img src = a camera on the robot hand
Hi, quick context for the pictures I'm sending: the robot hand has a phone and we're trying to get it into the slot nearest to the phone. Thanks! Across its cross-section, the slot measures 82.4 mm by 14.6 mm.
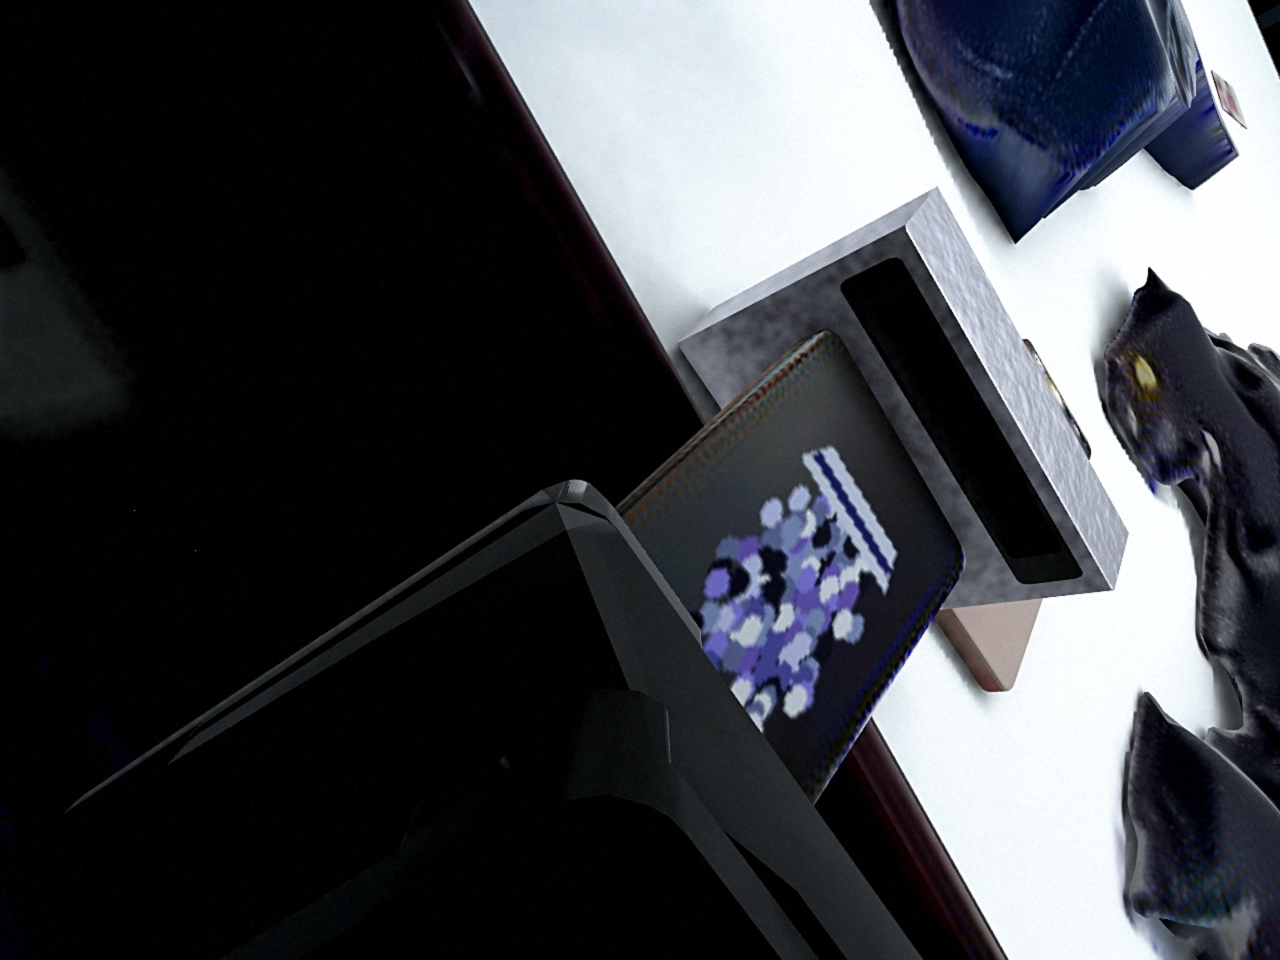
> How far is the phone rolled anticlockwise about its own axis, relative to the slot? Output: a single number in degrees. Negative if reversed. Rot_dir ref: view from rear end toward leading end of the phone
1
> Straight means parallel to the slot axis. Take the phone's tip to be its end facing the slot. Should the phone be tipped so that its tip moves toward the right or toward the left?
Its tip should move toward the left.
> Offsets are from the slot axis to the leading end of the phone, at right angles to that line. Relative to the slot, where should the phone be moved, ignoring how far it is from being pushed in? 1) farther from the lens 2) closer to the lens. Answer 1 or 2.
2
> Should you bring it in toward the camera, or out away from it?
In toward the camera
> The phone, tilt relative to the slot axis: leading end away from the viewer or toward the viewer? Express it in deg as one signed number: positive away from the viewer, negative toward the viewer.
-2
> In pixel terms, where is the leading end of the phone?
(892, 448)
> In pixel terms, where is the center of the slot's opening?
(964, 434)
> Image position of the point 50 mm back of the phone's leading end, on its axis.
(795, 563)
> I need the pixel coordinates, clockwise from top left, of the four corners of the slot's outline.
(860, 312), (911, 289), (1064, 551), (1010, 559)
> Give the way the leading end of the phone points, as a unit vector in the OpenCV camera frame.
[0.62, -0.56, 0.56]
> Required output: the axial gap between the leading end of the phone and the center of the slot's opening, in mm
6.9 mm
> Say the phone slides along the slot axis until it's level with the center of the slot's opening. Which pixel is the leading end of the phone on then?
(900, 433)
